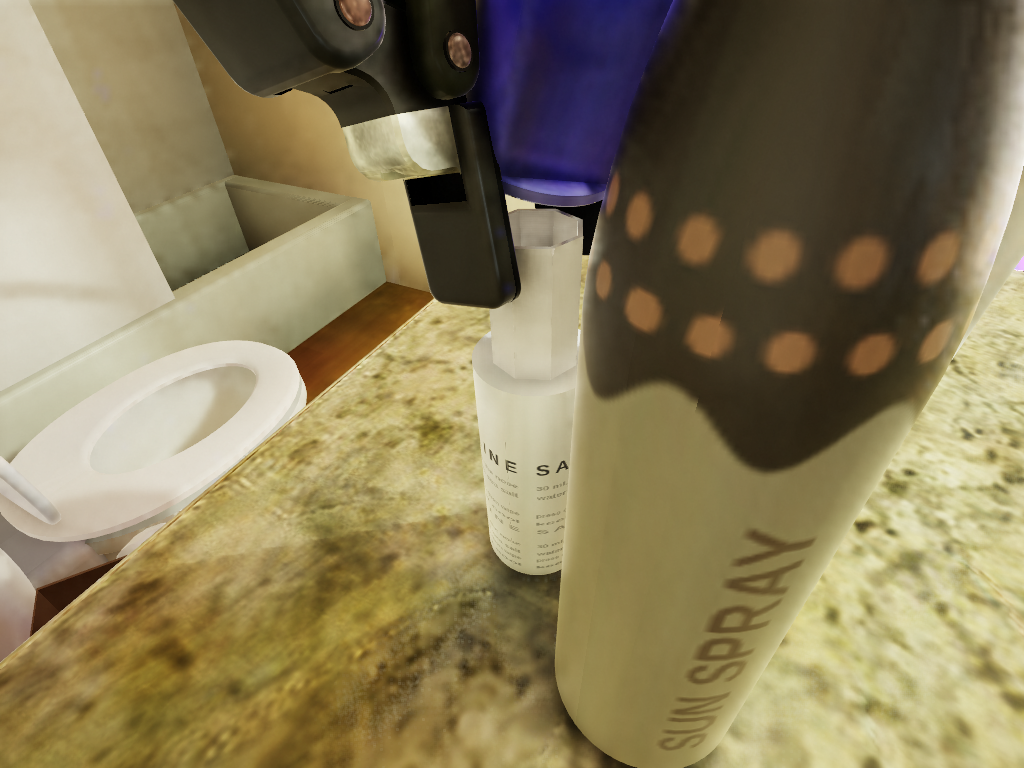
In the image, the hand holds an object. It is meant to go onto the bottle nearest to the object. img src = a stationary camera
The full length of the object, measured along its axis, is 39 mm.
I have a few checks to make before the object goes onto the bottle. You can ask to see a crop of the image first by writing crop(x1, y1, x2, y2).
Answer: crop(300, 0, 740, 440)
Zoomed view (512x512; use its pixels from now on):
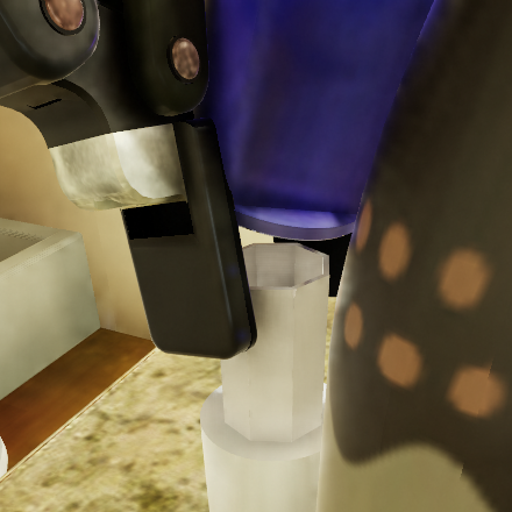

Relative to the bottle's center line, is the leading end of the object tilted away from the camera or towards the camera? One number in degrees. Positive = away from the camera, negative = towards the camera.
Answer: +7

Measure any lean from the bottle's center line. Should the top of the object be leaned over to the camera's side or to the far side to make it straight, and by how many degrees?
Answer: To the far side, 7 degrees.

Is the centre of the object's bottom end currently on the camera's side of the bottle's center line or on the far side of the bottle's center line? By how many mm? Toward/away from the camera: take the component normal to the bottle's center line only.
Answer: 0.3 mm to the camera's side

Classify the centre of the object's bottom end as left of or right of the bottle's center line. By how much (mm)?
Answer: 0.3 mm right

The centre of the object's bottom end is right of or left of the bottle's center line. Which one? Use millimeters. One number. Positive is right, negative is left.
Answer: +0.3

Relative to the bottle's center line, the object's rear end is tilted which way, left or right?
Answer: Right

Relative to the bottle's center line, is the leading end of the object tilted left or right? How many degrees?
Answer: 14° left
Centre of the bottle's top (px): (272,264)
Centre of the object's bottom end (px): (273,190)
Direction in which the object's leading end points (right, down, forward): [-0.21, 0.67, 0.71]
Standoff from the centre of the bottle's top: 14.4 mm
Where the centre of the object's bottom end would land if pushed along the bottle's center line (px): (274,265)
